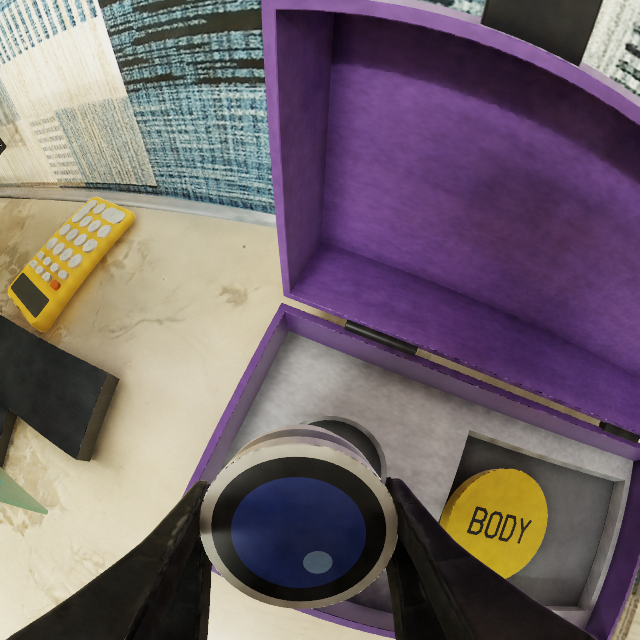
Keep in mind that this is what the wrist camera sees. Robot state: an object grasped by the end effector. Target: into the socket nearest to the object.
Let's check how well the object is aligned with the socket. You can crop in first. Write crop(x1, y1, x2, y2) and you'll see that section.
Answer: crop(200, 340, 460, 600)
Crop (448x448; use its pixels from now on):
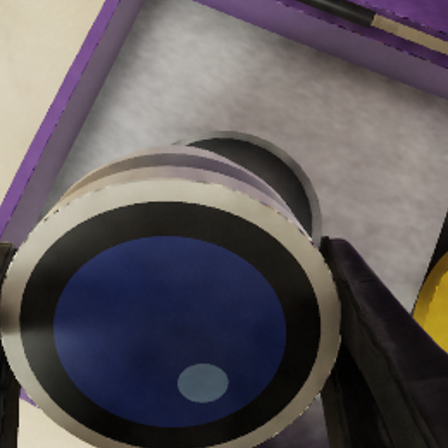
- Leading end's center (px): [174, 246]
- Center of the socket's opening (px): [222, 227]
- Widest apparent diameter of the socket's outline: 200 px
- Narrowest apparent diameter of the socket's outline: 191 px
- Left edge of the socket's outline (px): [121, 225]
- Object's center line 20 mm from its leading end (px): [172, 278]
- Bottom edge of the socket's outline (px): [222, 324]
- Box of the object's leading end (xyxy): [69, 145, 279, 336]
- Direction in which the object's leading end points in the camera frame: [-0.04, 0.16, 0.99]

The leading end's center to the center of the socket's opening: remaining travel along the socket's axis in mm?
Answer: Hard to tell from nearly end-on: roughly 22 to 40 mm. A side view would help.

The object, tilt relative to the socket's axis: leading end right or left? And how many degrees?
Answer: 2° left

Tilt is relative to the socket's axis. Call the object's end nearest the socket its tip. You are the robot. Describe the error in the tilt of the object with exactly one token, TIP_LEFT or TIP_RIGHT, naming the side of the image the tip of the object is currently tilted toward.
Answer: TIP_LEFT

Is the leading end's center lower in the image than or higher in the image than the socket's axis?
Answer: Lower

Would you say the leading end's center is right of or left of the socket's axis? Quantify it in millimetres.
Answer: 12 mm left

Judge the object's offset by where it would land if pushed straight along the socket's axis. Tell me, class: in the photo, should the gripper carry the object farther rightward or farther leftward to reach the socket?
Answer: It should carry it farther rightward.

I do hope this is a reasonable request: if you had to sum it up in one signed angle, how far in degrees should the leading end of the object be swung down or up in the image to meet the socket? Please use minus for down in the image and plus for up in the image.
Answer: -17°

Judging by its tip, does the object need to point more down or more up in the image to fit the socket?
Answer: down
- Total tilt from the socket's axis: 17°
